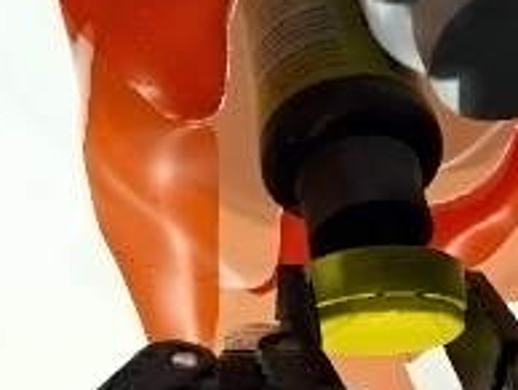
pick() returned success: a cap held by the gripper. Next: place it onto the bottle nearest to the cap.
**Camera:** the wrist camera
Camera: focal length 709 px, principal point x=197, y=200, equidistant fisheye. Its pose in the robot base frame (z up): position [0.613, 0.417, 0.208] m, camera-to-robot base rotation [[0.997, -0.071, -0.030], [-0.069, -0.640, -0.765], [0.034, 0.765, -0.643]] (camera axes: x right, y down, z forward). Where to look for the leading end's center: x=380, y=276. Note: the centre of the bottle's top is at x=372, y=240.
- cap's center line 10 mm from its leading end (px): x=382, y=316
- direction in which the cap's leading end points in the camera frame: [0.05, -0.90, 0.43]
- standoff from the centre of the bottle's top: 8.9 mm
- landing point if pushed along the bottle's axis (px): x=374, y=246
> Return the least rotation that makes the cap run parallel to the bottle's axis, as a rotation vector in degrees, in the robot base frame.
[-15, 6, 0]
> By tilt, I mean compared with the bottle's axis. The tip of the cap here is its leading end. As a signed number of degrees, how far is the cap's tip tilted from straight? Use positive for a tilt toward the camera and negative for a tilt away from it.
+13°
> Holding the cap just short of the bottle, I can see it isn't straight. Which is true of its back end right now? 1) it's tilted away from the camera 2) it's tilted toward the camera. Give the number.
1
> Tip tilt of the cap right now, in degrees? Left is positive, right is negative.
-9°
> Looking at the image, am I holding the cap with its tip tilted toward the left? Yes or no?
No
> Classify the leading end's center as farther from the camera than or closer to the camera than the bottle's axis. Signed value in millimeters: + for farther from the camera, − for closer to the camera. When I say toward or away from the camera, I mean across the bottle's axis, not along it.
+2.4
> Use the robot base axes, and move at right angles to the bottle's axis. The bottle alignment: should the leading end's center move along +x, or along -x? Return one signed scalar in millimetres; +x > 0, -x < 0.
-0.8
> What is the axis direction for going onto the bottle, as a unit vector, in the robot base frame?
[0.00, 0.00, -1.00]
